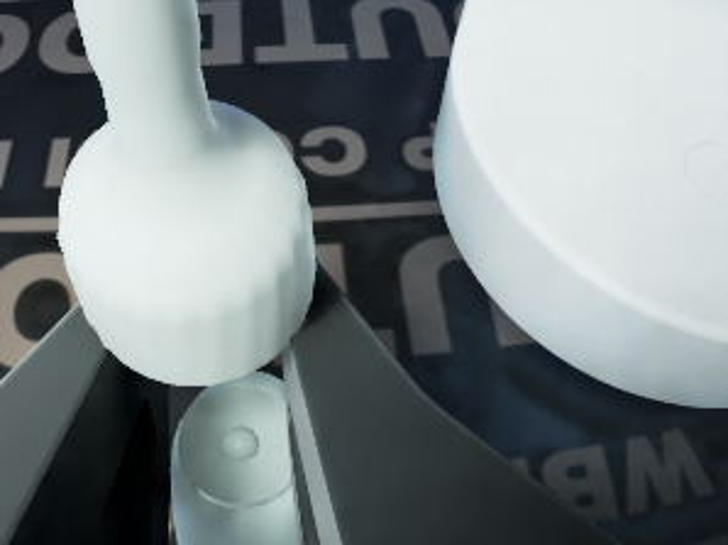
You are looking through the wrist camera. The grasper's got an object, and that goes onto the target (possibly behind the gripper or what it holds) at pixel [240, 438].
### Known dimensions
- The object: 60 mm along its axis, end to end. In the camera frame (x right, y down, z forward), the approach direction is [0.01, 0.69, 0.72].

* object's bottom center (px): (197, 277)
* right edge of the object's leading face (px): (313, 259)
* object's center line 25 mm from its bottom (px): (146, 53)
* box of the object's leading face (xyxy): [84, 181, 315, 388]
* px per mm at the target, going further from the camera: 8.8
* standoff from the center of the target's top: 26.2 mm
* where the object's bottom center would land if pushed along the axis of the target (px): (219, 404)
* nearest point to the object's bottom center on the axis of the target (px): (225, 322)

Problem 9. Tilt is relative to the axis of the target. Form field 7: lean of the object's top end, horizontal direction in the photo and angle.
Left, 2°

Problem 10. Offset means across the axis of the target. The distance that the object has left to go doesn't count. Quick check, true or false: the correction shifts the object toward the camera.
True

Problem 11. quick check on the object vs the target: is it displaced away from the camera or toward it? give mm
away from the camera, 4.2 mm

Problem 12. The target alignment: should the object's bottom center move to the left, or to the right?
right

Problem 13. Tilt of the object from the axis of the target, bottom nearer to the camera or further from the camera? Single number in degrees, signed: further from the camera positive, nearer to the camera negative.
5

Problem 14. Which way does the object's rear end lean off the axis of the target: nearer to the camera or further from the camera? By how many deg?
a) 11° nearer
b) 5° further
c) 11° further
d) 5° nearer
d
